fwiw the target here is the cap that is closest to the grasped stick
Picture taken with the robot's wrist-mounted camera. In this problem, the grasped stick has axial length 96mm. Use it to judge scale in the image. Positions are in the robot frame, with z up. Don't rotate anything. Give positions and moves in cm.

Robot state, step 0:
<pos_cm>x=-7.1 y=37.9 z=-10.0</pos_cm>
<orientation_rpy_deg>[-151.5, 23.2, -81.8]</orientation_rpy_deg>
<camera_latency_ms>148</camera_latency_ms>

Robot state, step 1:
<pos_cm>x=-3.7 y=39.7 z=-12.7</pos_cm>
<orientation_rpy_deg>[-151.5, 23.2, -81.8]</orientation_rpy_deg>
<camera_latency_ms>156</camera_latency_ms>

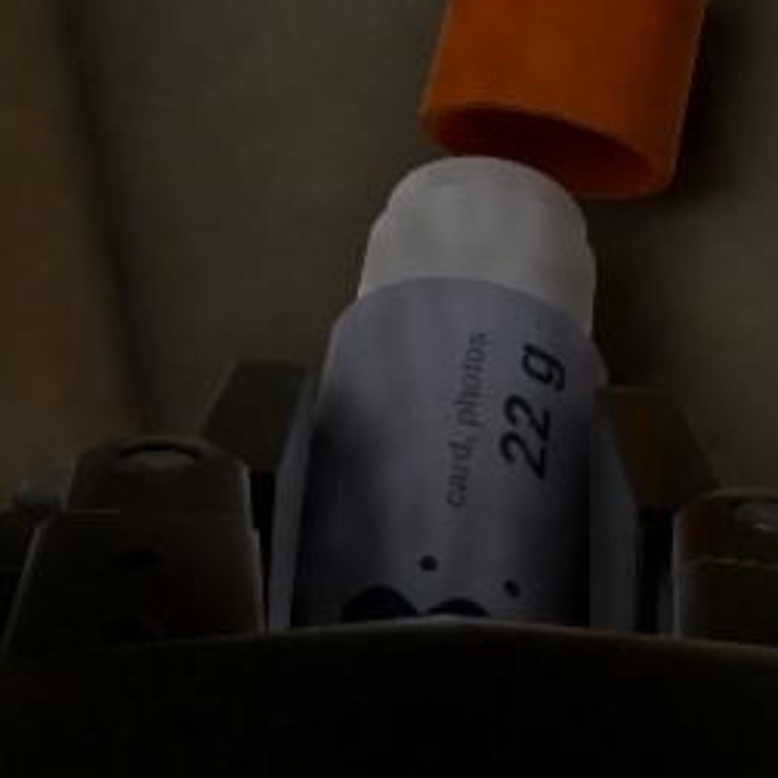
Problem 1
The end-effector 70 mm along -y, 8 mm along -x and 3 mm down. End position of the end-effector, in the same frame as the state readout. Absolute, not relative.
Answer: x=-4.5 y=32.7 z=-13.0
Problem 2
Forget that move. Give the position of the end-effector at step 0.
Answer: x=-7.1 y=37.9 z=-10.0
